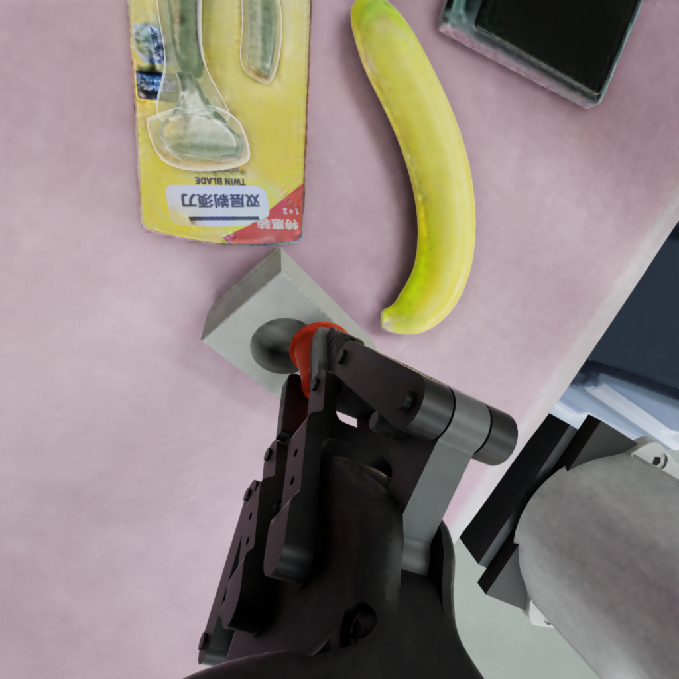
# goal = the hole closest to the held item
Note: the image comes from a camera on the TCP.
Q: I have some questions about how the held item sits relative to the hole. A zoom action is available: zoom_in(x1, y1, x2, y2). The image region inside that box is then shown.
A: zoom_in(190, 280, 420, 510)
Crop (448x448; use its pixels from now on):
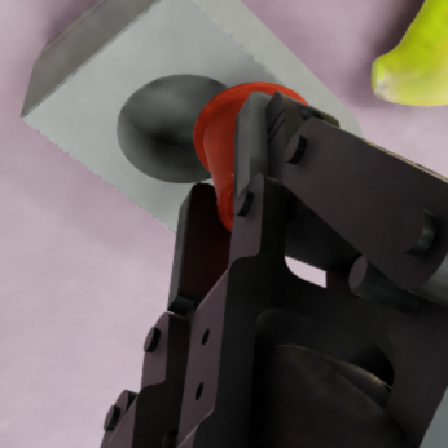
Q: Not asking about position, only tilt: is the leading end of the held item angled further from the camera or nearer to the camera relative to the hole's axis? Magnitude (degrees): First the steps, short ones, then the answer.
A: Leading end at x=255, y=133
10 mm back along its center line: x=258, y=156
If it were straight, that would be at x=259, y=156
The difference has a component of 0.1 px nearer to the camera
At about 3.31 px/mm, that's 0.1 / 3.31 = 0.0 mm
Its back end leans asin(0.0 / 10) = 0° that way
=> 0°
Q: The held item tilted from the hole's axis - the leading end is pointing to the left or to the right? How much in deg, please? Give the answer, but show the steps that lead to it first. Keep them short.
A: Leading end at x=255, y=133
10 mm back along its center line: x=258, y=156
If it were straight, that would be at x=259, y=156
The difference has a component of 0.4 px to the left
At about 4.16 px/mm, that's 0.4 / 4.16 = 0.1 mm
Its back end leans asin(0.1 / 10) = 1° that way, so its leading end points to the right
=> 1° right
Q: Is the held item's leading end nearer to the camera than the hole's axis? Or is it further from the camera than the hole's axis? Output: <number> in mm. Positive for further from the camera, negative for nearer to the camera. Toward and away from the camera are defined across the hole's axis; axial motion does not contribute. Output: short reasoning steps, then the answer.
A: Leading end at x=255, y=133, hole at x=184, y=131
Gap along the axis ≈ 7.7 mm
Pushed straight in, it lands at x=252, y=116
Its miss has a component of 8.5 px nearer to the camera
Scale that way ≈ 3.18 px/mm
Offset = 8.5 / 3.18 = 2.7 mm
=> -2.7
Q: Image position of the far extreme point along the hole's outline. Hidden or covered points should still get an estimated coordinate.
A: x=191, y=183
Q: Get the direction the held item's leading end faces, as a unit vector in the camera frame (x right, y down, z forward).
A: [-0.12, -0.55, 0.82]
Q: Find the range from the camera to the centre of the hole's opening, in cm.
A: 21.2 cm
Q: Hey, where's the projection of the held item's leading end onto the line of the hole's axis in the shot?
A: x=185, y=148
